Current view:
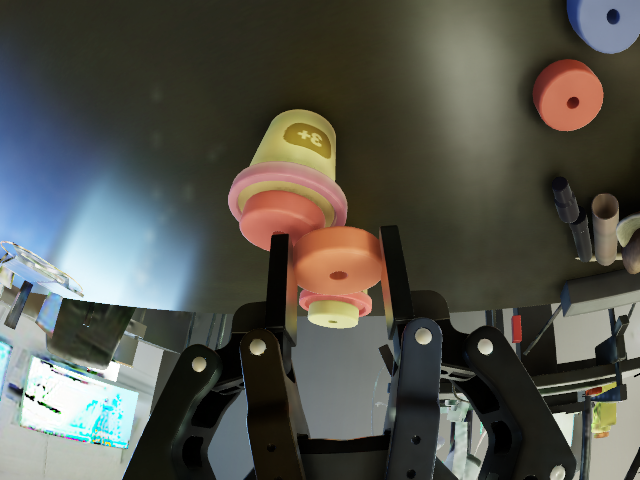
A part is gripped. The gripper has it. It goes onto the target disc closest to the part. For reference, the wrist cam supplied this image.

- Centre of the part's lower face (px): (337, 252)
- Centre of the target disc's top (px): (280, 235)
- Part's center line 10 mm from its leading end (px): (338, 274)
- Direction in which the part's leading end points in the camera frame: [-0.01, -0.82, 0.58]
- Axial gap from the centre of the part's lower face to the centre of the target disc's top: 6.0 mm
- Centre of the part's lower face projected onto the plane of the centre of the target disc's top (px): (338, 239)

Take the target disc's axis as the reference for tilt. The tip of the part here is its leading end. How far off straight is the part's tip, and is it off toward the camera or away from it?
6°, away from the camera

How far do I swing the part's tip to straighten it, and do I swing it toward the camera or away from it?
6°, toward the camera

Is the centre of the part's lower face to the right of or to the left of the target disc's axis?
Right

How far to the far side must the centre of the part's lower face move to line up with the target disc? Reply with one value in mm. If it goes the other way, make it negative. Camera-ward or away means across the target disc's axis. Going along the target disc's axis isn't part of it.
5.0

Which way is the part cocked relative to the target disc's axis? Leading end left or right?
Left

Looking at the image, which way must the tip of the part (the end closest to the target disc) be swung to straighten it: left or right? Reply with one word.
right
